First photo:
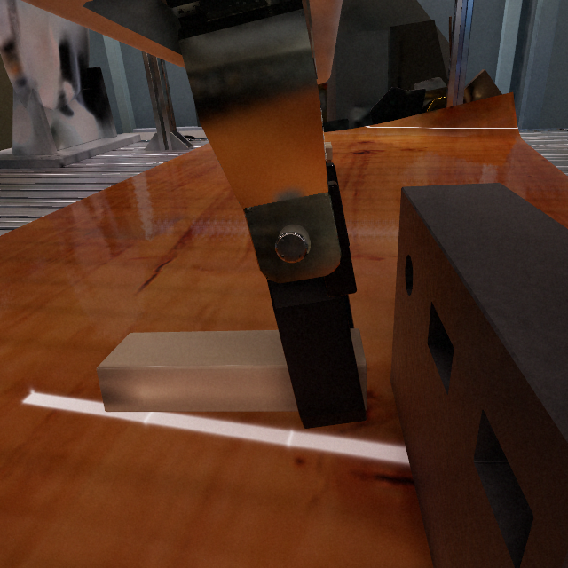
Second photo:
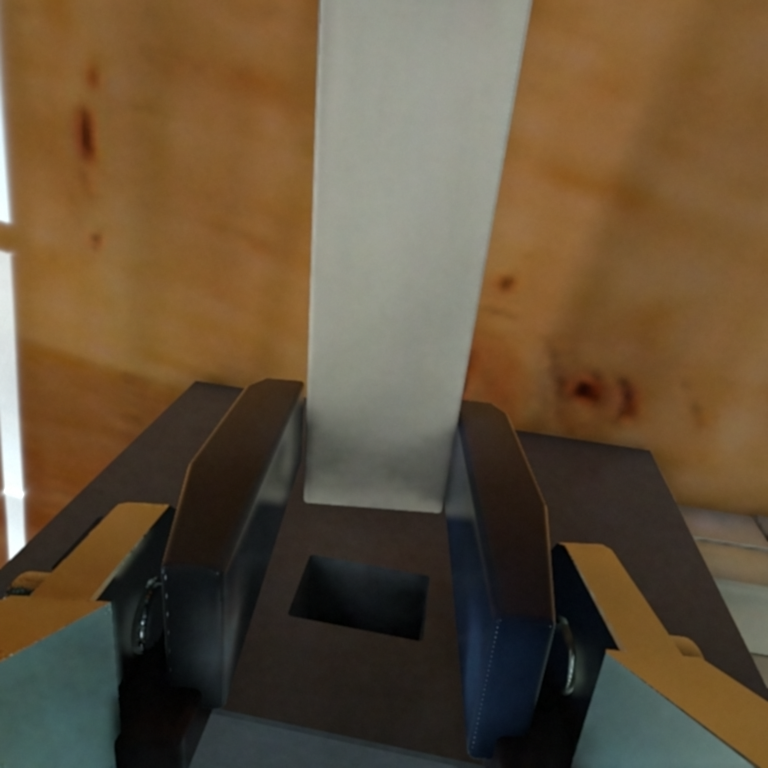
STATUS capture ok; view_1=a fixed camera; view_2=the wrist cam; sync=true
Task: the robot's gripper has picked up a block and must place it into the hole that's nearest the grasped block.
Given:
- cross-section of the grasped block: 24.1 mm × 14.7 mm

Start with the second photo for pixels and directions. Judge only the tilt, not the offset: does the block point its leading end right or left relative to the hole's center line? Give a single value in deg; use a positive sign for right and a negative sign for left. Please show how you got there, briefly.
Leading end at (373, 483)
50 mm back along its center line: (402, 203)
If it were straight, that would be at (400, 203)
The difference has a component of 1.8 px right
At about 6.99 px/mm, that's 1.8 / 6.99 = 0.3 mm
Its back end leans asin(0.3 / 50) = 0° that way
=> 0

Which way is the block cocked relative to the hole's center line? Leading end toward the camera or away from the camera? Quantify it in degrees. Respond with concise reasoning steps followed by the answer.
Leading end at (373, 483)
50 mm back along its center line: (402, 203)
If it were straight, that would be at (400, 203)
The difference has a component of 0.2 px away from the camera
At about 1.18 px/mm, that's 0.2 / 1.18 = 0.2 mm
Its back end leans asin(0.2 / 50) = 0° that way
=> 0 deg

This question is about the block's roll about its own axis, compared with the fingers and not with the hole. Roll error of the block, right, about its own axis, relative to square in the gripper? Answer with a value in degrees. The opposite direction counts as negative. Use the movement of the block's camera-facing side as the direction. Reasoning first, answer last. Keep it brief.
Across its leading end, its midline runs from (308, 478) to (438, 488)
Square in the fingers, that would run from (308, 478) to (438, 488)
So it's rolled about 0°
=> 0

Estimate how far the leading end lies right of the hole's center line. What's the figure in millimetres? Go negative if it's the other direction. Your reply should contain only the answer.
0.2

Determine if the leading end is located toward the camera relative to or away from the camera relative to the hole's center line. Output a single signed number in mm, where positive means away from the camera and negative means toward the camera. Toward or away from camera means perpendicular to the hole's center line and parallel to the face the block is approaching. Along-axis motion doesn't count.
6.9

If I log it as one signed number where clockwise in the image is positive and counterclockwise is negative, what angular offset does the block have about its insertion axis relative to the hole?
-8°

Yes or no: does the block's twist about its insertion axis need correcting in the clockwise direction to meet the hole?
Yes
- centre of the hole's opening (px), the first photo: (439, 345)
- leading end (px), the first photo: (362, 367)
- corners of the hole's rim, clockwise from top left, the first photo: (431, 300), (454, 348), (447, 396), (427, 343)
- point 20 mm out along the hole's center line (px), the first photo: (368, 346)
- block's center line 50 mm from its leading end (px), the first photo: (196, 369)
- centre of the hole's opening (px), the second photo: (362, 594)
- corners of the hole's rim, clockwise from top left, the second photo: (310, 554), (430, 576), (422, 642), (286, 615)
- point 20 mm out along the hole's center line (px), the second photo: (369, 513)
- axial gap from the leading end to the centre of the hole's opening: 21.4 mm
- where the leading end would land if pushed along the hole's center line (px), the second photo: (365, 567)
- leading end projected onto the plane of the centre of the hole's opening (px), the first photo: (437, 366)

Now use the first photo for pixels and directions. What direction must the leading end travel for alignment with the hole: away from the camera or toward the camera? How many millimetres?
toward, 3.5 mm

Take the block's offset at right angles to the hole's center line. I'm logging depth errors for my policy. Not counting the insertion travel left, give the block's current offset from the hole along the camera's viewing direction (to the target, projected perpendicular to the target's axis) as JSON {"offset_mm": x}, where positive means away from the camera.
{"offset_mm": 3.5}
